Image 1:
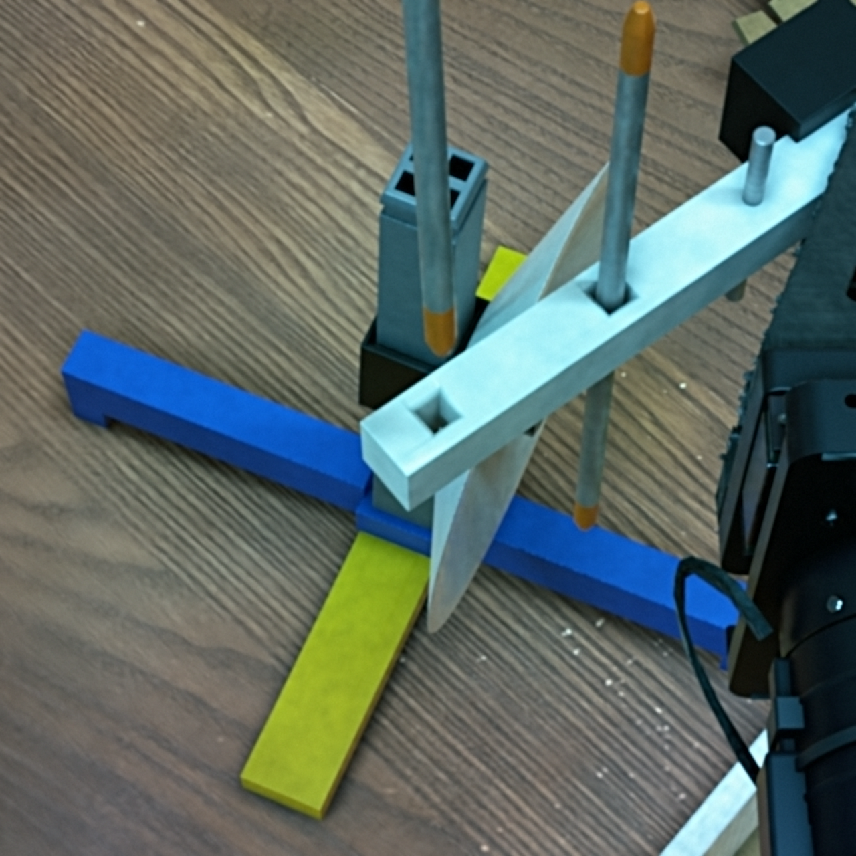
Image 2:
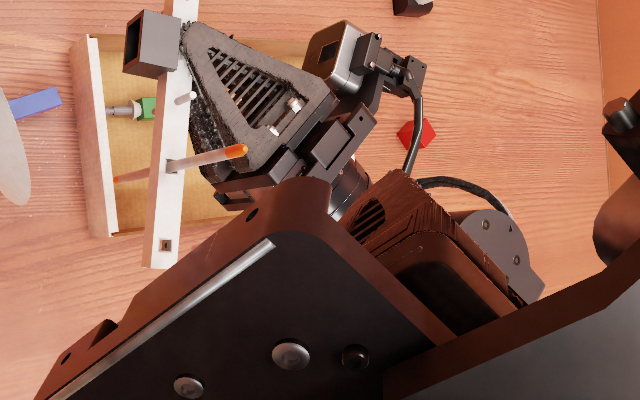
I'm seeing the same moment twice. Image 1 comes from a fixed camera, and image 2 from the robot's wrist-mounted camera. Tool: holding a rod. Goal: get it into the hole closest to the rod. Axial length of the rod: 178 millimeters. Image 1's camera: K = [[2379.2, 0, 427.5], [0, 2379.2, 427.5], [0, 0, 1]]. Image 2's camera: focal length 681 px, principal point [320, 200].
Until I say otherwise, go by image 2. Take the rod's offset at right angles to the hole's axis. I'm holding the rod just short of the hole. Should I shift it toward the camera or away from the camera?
I should shift it toward the camera.

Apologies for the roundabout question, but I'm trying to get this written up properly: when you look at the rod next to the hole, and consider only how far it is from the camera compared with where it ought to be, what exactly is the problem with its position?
It's too far from the camera
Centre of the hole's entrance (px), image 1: [436, 412]
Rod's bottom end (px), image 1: [442, 351]
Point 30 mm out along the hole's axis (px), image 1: [436, 329]
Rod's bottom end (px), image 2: [193, 249]
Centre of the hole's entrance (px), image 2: [165, 245]
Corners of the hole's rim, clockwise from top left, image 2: [159, 238], [171, 239], [170, 251], [158, 251]
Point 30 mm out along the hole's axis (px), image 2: [190, 246]
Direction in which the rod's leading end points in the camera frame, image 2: [-0.47, 0.09, 0.88]
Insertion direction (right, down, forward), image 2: [-0.57, 0.03, 0.82]
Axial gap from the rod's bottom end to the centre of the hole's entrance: 28.0 mm
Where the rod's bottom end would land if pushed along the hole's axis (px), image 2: [170, 247]
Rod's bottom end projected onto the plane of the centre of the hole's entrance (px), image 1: [441, 427]

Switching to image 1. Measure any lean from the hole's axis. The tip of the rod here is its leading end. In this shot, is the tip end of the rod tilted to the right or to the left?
It's tilted to the right.

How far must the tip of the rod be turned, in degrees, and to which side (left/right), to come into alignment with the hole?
2 degrees, left
